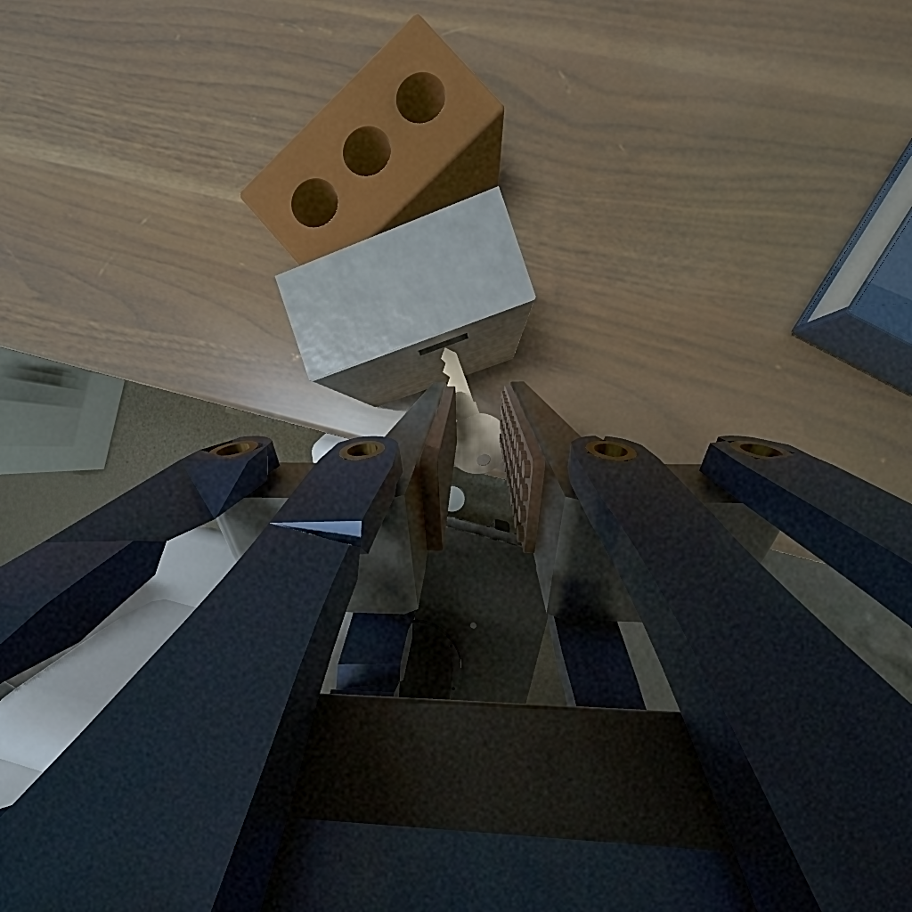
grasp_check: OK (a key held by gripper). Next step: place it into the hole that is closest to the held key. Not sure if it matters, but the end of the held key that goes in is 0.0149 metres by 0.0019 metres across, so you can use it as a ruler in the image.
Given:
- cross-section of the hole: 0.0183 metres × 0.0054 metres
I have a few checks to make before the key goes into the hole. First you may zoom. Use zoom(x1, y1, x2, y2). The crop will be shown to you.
zoom(350, 260, 590, 500)
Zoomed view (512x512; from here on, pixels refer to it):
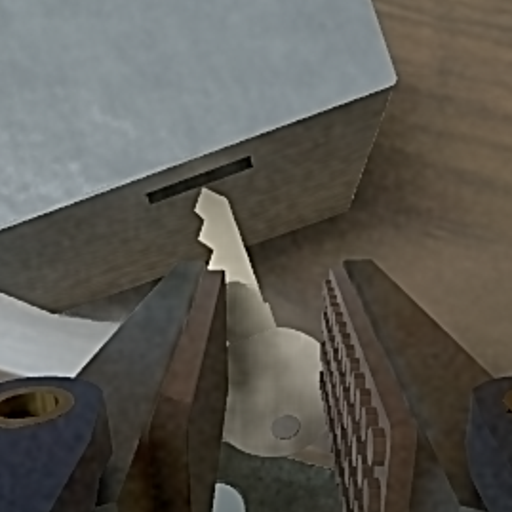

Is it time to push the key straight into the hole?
Yes. It's lined up and straight, so slide it straight in.
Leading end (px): (204, 188)
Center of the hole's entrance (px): (199, 180)
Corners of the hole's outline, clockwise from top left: (143, 194), (252, 154), (253, 167), (149, 204)
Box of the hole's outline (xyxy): [143, 154, 253, 204]
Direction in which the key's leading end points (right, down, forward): [-0.32, -0.95, -0.02]
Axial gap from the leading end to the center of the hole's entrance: 0.16 cm
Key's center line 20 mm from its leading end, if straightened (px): (243, 305)
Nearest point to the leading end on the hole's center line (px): (202, 189)
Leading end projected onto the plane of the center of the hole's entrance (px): (201, 179)
